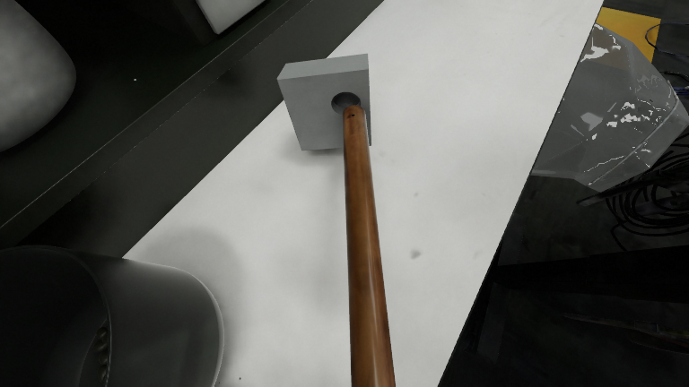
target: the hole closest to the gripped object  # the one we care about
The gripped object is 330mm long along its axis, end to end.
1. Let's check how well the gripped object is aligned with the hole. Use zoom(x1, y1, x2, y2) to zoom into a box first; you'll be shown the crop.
zoom(310, 60, 410, 160)
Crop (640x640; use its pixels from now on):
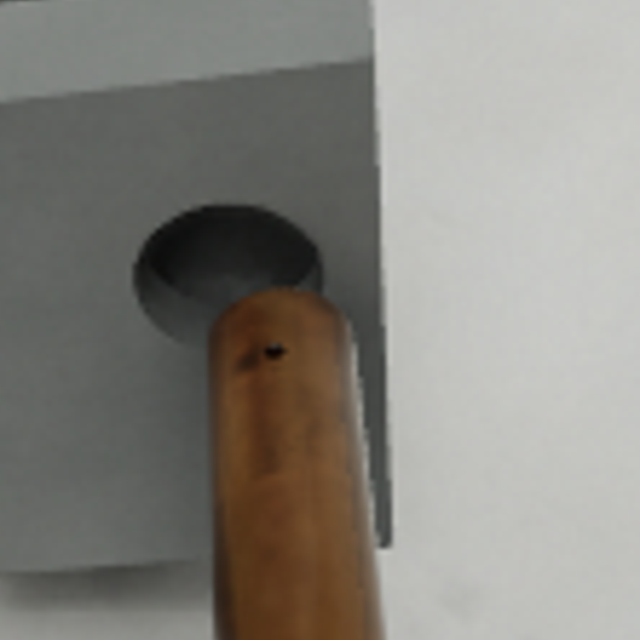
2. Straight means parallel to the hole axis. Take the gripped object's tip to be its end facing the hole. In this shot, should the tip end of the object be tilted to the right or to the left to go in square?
It should be tilted to the right.
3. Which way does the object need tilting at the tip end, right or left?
Right
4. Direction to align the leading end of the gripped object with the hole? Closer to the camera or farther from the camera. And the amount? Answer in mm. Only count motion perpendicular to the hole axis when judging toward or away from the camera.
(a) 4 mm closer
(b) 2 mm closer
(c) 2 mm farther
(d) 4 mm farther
a
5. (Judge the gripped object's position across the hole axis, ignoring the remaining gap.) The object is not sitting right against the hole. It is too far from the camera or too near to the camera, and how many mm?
Too far from the camera, by 4 mm.
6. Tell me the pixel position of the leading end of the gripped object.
[278, 332]
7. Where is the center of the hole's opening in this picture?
[228, 281]
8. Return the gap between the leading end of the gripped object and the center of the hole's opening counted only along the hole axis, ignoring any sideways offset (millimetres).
2 mm
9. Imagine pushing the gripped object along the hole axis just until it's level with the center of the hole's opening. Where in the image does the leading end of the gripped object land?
[279, 321]
